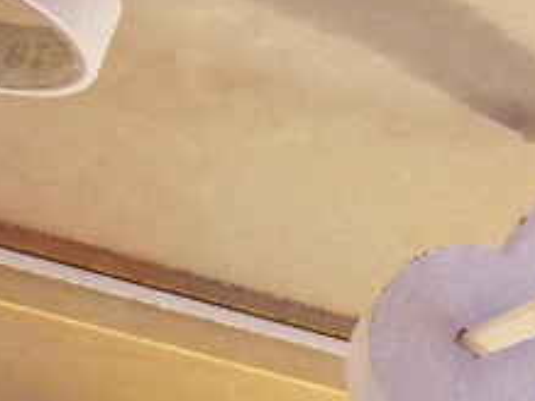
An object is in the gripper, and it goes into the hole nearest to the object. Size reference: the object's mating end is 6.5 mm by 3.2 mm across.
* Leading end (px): (474, 343)
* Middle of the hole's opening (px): (470, 342)
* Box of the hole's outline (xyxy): [452, 326, 487, 359]
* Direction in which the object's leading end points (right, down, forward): [-0.26, 0.28, 0.92]
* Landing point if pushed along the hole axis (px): (471, 345)
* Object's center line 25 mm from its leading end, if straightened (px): (500, 322)
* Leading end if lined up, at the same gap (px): (473, 340)
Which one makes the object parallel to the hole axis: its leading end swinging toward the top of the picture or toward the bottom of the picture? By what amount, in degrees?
5° down
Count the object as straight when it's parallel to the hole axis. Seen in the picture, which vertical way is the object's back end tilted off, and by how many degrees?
Down, 5°
